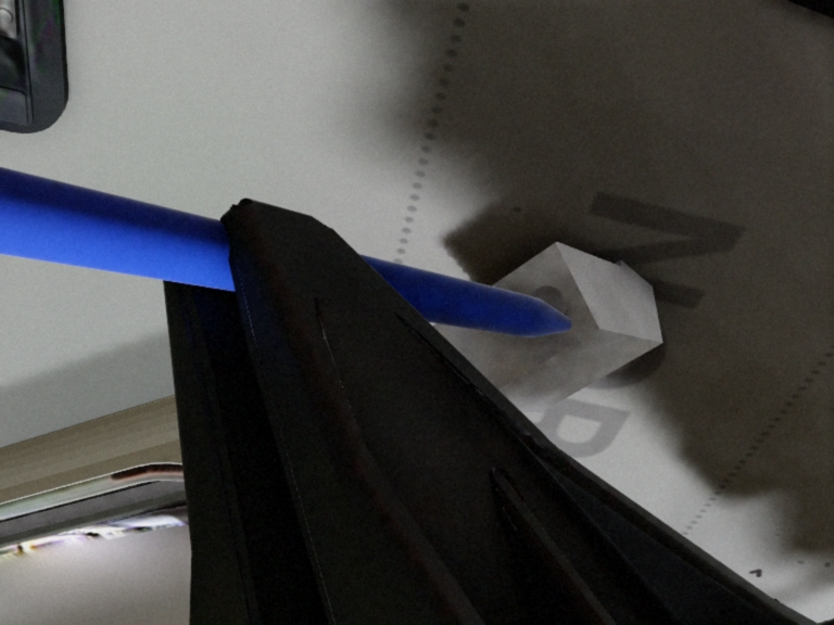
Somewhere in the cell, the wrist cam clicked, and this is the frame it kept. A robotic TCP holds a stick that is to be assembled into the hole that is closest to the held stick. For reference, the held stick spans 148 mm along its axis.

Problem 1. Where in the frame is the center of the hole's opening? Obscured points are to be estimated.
[544, 309]
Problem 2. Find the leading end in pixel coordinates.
[568, 324]
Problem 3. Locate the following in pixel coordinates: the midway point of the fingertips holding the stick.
[302, 248]
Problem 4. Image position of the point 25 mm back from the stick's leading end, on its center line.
[490, 309]
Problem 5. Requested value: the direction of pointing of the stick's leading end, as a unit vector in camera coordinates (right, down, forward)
[0.59, 0.10, 0.80]
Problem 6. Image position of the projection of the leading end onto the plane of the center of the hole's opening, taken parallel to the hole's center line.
[581, 327]
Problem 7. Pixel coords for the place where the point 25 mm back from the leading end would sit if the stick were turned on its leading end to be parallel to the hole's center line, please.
[490, 308]
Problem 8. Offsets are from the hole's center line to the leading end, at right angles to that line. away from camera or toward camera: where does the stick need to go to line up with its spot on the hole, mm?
away from camera, 8 mm
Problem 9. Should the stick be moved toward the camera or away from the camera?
away from the camera
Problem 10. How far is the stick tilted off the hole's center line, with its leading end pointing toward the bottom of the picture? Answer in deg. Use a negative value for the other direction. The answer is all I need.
0
